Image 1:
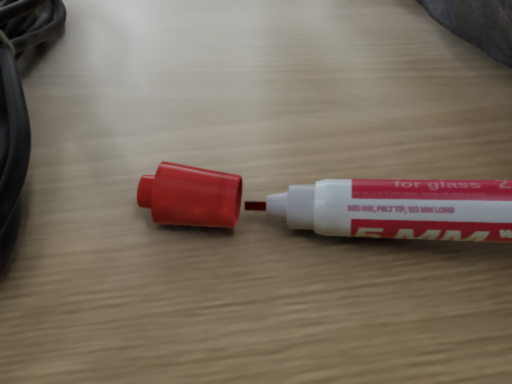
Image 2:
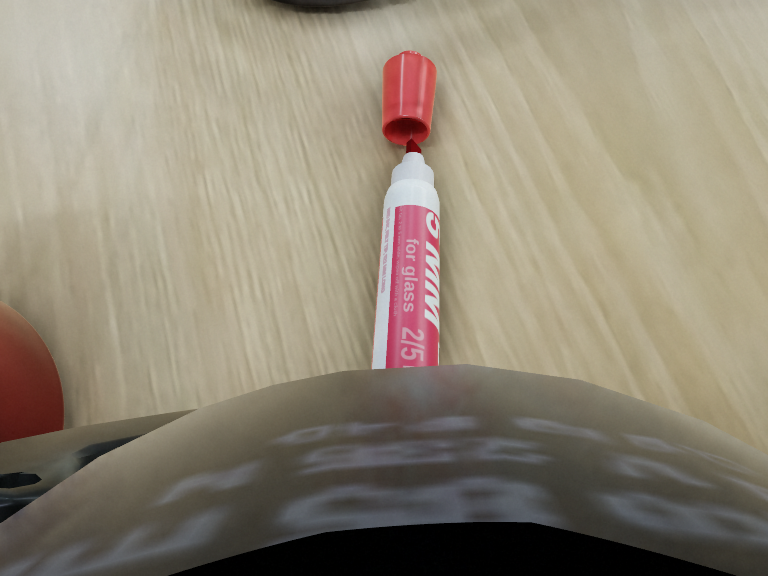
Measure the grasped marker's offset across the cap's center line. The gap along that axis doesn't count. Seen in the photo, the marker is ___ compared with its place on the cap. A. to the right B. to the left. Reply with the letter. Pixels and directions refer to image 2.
A
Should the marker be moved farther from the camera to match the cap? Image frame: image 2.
No
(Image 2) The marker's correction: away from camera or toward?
Toward the camera.
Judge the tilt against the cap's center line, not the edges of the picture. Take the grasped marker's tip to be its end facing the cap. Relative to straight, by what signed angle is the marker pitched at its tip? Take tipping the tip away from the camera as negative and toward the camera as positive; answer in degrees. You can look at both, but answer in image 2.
-6°
